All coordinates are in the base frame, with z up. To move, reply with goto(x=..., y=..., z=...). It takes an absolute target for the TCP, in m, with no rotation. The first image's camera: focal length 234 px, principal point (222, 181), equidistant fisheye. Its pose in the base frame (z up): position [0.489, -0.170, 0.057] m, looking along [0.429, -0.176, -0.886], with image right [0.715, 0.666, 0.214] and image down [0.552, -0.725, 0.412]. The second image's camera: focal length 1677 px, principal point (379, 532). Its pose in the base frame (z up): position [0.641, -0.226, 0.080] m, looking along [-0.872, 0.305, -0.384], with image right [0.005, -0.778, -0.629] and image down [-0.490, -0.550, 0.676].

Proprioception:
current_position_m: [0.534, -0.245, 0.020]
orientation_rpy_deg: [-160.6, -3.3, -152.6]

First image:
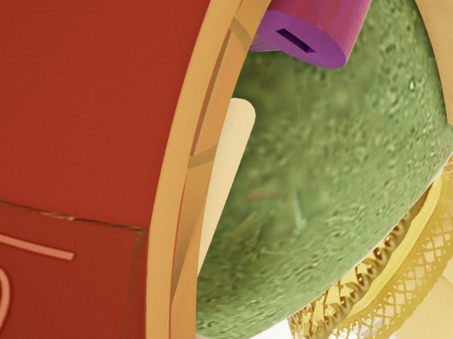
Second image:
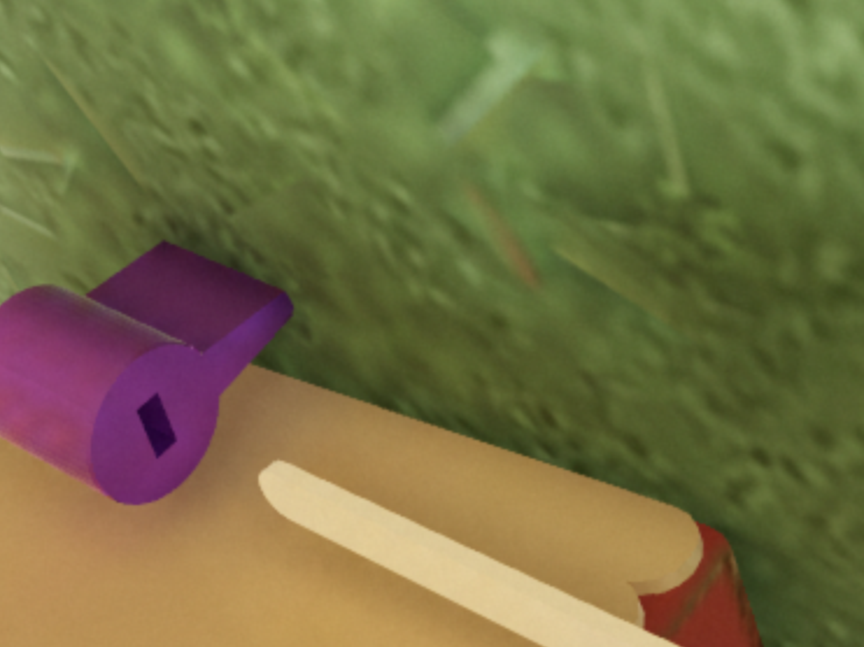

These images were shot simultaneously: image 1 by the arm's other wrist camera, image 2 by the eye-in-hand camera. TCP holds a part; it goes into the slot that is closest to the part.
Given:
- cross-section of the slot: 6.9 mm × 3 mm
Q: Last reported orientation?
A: [-160.6, -3.3, -152.6]

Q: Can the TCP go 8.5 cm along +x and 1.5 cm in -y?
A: goto(x=0.619, y=-0.260, z=0.020)

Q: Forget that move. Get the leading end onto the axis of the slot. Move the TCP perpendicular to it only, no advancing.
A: goto(x=0.537, y=-0.244, z=0.022)
